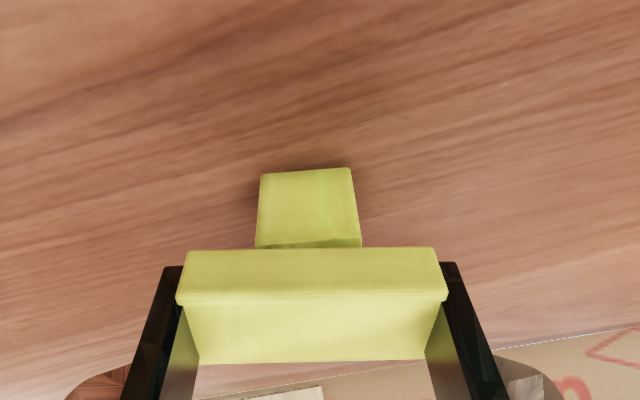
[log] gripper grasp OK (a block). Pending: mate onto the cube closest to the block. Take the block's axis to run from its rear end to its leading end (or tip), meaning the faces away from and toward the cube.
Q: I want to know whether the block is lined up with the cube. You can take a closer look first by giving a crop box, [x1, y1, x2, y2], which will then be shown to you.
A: [160, 70, 490, 400]
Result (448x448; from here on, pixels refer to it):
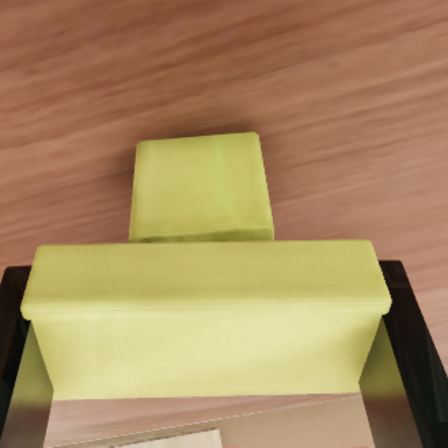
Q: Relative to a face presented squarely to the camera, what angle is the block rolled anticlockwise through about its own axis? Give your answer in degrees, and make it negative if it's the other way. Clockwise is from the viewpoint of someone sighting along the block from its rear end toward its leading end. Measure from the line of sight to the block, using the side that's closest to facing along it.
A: -1
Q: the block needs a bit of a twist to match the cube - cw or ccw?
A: ccw
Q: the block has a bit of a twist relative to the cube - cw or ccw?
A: cw
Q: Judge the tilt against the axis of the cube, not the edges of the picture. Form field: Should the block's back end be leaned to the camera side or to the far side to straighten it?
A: The back end should be leaned 4° to the far side.
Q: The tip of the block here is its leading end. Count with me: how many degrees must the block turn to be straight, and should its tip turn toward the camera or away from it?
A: 4 degrees, toward the camera.
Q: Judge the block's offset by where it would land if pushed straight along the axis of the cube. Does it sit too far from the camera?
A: No.
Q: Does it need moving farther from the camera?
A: Yes.
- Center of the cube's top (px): (205, 277)
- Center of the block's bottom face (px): (205, 290)
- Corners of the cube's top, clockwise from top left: (123, 238), (275, 226), (275, 310), (147, 320)
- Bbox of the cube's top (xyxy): [123, 226, 275, 320]
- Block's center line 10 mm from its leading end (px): (206, 333)
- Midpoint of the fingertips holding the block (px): (205, 274)
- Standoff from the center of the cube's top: 7 mm
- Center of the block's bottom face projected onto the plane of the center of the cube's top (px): (204, 263)
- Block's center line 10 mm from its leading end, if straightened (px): (207, 335)
